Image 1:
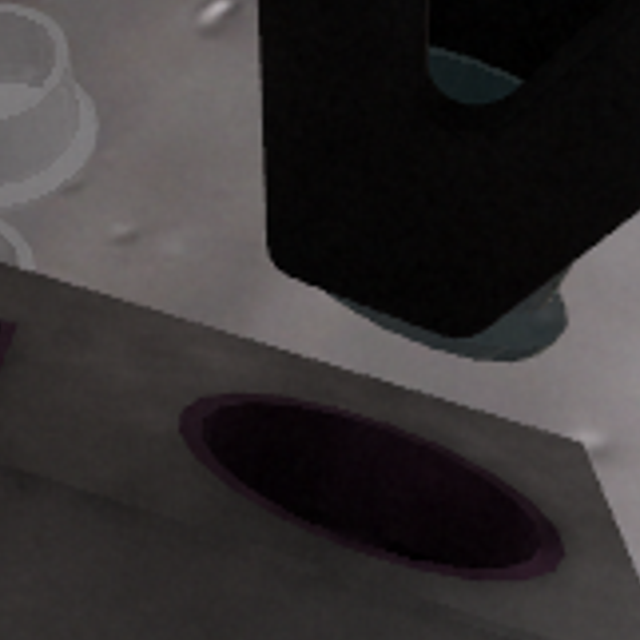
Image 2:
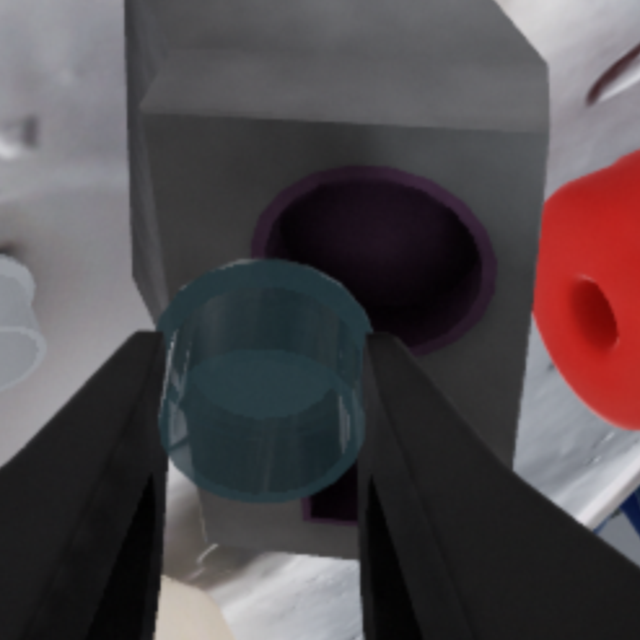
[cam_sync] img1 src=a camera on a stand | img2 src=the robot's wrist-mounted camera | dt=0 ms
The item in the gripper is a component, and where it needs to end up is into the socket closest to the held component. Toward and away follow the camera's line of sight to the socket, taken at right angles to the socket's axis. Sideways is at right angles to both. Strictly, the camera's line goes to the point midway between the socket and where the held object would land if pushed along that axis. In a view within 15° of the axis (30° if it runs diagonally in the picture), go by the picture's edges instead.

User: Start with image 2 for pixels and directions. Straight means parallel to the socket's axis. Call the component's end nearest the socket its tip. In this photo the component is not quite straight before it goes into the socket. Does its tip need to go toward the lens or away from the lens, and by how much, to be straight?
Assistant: Toward the lens, 9°
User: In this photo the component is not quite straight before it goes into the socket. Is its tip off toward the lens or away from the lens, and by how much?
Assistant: Away from the lens, 9°
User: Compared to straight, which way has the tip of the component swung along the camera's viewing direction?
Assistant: Away from the camera
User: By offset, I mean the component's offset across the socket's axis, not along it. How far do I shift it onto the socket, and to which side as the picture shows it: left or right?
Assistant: 9.1 mm to the right
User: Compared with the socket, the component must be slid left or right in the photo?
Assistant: Right
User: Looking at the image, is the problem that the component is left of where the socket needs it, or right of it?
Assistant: It's left of it.
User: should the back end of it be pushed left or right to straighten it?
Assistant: left
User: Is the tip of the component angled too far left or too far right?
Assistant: Too far left
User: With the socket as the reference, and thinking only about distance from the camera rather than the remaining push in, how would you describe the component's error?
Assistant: Further from the camera than the target
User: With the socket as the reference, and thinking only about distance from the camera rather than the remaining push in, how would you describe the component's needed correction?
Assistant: Closer to the camera
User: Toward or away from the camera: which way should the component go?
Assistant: Toward the camera
